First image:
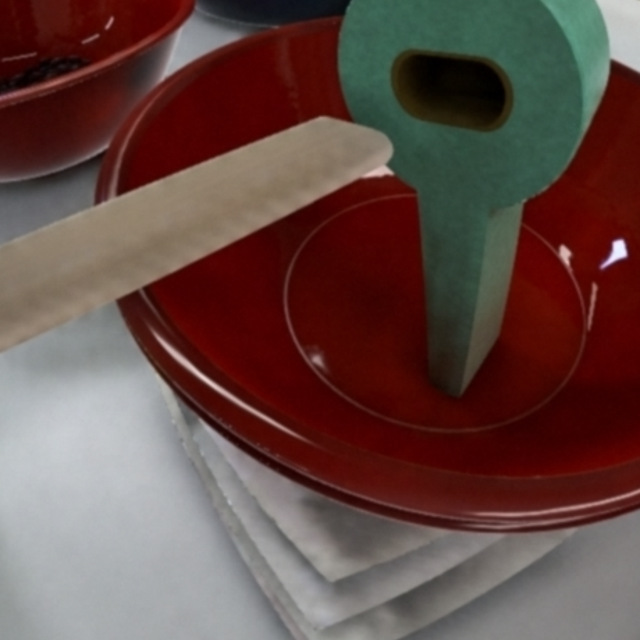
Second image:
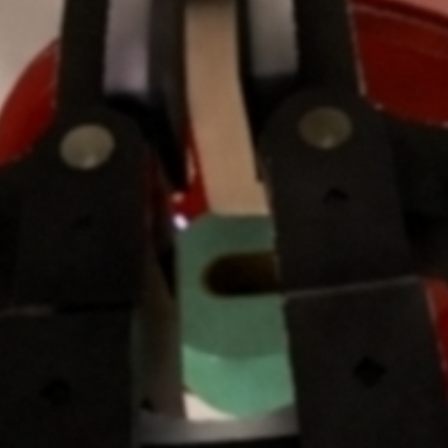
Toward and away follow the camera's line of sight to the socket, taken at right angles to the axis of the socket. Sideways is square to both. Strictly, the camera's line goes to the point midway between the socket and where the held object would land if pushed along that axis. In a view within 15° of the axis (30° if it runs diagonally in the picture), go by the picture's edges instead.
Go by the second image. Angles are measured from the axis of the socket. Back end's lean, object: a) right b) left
a
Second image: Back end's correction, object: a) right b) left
b
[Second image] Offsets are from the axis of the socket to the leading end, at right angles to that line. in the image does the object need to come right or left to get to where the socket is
left
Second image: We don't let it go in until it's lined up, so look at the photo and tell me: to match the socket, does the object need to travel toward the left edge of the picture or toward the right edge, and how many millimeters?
Toward the left edge, 2.4 mm
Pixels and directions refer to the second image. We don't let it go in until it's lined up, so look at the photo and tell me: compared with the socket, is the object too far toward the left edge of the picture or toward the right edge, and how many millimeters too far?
Toward the right edge, 2.4 mm
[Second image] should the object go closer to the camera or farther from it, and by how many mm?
farther from the camera, 1.9 mm
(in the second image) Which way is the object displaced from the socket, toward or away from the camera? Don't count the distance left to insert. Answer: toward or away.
toward
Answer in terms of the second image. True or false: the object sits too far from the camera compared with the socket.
False
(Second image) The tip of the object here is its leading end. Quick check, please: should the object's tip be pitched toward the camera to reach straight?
Yes
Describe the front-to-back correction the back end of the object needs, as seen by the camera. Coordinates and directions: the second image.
Leaning away from the camera
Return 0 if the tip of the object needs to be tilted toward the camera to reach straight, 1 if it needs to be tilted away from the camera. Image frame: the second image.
0
